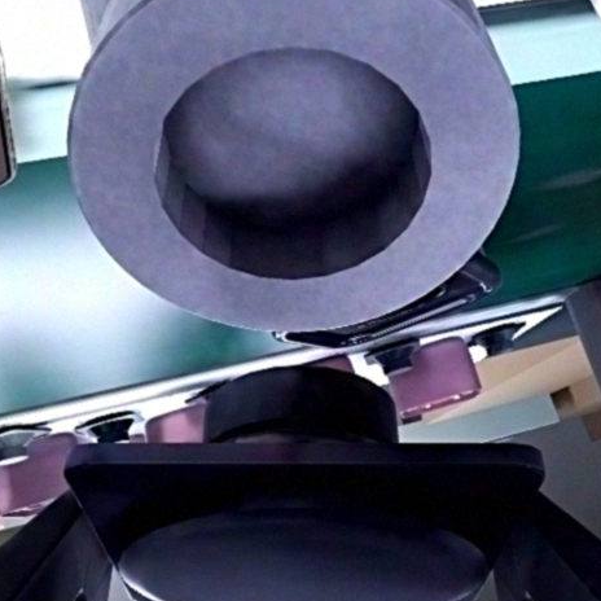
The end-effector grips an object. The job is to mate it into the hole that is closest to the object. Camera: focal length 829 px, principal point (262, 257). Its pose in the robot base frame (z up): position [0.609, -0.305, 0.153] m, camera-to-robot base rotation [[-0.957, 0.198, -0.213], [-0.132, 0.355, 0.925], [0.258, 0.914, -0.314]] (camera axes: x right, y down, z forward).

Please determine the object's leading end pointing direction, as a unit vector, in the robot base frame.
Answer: [-0.30, 0.29, -0.91]
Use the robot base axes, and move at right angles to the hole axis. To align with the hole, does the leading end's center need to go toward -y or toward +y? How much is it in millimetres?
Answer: 18.0 mm -y
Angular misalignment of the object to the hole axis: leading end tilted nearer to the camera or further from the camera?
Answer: nearer
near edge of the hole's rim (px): (288, 46)
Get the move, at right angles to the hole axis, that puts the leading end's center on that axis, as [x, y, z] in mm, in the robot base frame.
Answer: [0.7, -18.0, -10.8]
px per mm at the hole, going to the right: 6.3
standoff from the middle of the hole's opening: 30.1 mm
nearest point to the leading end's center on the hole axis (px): (295, 306)
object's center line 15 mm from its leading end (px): (301, 511)
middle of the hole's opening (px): (292, 175)
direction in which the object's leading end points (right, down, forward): [0.02, -0.79, 0.62]
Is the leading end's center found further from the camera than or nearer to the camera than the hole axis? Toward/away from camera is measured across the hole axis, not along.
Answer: further
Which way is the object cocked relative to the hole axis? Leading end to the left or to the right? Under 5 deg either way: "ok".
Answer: ok
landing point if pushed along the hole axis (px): (295, 275)
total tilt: 12 deg
